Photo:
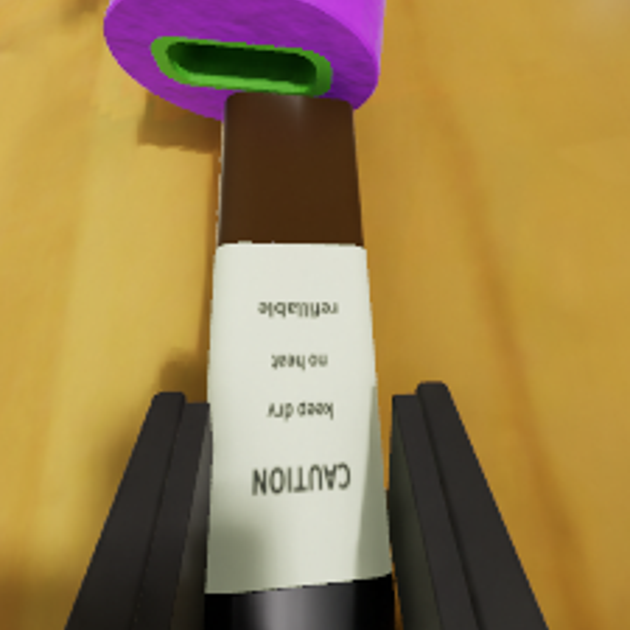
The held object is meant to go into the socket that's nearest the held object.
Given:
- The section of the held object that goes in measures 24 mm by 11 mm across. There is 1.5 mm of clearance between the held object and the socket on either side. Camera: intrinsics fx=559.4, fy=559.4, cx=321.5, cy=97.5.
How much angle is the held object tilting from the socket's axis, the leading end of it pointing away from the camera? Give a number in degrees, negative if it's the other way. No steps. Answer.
4

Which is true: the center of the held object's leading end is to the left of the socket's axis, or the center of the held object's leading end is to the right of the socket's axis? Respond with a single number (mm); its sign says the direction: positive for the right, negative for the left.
10

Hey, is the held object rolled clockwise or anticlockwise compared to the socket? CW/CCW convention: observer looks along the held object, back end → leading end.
clockwise

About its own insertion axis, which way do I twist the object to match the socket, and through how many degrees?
Counterclockwise, through 13 degrees.

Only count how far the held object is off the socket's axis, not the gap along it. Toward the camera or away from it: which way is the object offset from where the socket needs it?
Away

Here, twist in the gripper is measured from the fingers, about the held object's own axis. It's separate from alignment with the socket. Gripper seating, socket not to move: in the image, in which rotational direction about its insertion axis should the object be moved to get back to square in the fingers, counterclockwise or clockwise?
Counterclockwise

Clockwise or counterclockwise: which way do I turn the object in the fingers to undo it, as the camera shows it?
counterclockwise

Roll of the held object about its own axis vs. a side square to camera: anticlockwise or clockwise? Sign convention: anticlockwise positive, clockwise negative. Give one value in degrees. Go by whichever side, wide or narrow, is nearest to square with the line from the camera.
-11

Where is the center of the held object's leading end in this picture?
(288, 109)

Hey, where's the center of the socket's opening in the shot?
(242, 68)

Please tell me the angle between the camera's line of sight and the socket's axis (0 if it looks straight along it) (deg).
60°

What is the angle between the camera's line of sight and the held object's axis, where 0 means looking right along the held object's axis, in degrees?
61°

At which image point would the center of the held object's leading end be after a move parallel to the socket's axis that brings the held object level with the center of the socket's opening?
(291, 92)
